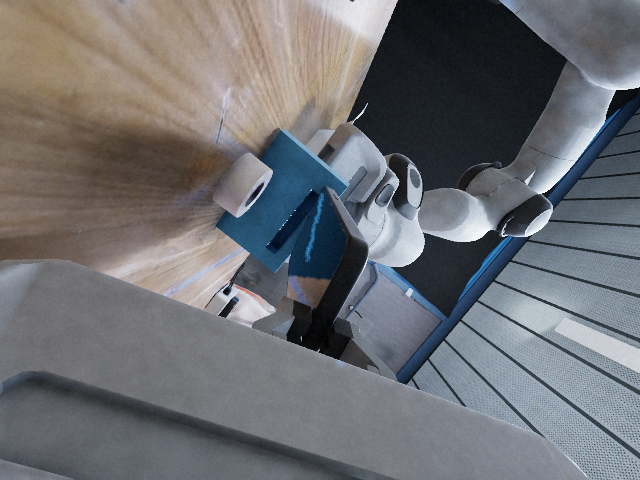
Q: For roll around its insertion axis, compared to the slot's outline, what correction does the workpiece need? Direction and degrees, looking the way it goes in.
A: Clockwise 13°
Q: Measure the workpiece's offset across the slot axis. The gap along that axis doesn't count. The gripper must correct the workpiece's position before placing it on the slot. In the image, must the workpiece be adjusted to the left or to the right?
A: To the left
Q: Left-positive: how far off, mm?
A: -23 mm
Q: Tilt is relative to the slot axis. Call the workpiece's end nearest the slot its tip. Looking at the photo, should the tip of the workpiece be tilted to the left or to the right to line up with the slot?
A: To the right.
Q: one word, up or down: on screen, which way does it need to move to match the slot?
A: down
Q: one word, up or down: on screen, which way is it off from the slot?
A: up
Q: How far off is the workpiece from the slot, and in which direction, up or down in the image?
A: 5 mm up
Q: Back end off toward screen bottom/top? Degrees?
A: Toward screen top, 2°
